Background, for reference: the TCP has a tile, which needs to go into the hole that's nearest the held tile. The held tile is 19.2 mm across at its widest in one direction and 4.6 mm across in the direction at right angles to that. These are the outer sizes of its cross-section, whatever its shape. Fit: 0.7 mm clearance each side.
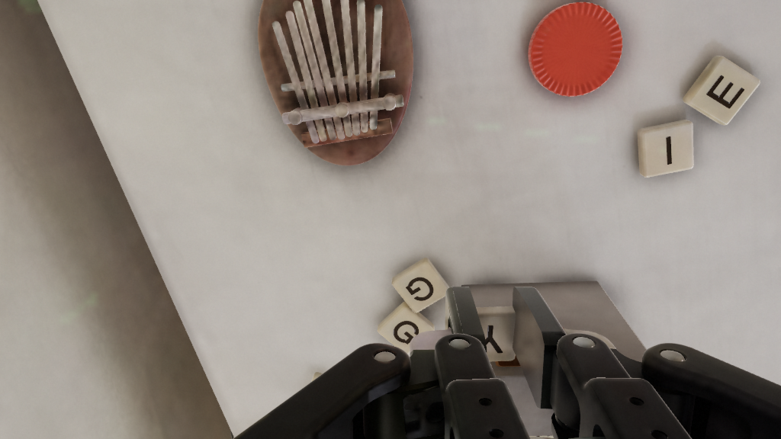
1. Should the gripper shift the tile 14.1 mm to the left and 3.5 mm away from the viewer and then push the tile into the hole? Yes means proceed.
No. That move goes the wrong way. Swing the tile's tail end 3° to the left, pivoting on its leading end. Turn it 5° clockwise, as seen from its tail end. Move the tile 14.1 mm to the right and 3.5 mm away from the viewer. Then slide it straight in.
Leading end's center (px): (485, 358)
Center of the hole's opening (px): (528, 360)
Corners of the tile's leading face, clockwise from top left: (456, 355), (511, 353), (515, 362), (458, 364)
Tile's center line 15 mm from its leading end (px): (488, 321)
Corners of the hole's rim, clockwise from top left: (496, 355), (556, 354), (561, 365), (499, 366)
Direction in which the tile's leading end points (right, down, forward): [0.01, 0.92, 0.39]
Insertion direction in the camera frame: [0.05, 0.93, 0.35]
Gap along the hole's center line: 1.6 mm
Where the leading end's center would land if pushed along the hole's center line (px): (485, 362)
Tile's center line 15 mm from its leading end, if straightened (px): (486, 320)
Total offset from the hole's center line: 14.5 mm
